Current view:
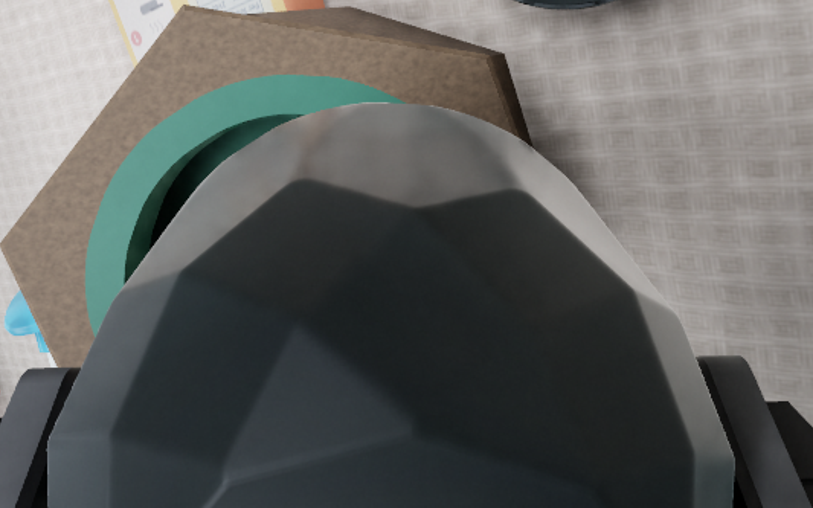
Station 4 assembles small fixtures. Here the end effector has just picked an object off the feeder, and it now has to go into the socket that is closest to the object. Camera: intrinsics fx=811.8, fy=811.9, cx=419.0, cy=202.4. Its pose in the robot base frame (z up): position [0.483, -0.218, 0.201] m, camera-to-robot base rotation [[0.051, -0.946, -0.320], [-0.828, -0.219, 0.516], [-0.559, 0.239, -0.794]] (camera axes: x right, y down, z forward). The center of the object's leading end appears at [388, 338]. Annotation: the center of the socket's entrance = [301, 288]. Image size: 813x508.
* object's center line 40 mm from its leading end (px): [393, 495]
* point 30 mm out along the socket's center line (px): [286, 326]
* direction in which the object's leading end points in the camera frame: [-0.05, -0.26, 0.96]
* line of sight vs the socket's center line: 15 degrees

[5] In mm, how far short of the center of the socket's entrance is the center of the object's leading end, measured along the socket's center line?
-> Unclear from nearly end-on: probably 51 to 71 mm. A side view would help.
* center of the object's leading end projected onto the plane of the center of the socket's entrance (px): [384, 260]

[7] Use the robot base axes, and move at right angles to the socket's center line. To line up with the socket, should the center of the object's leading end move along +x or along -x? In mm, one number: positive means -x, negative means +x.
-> 7.0

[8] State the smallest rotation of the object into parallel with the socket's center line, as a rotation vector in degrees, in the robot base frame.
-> [0, 6, 4]

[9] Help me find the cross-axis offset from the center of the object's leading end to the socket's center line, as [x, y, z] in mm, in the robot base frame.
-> [-7.0, 14.2, 12.2]

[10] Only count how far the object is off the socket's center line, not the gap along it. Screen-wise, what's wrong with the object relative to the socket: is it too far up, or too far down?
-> It's too far up on the screen.

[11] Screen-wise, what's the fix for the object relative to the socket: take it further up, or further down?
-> Take it further down on the screen.

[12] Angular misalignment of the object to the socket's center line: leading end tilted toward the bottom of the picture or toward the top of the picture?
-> up
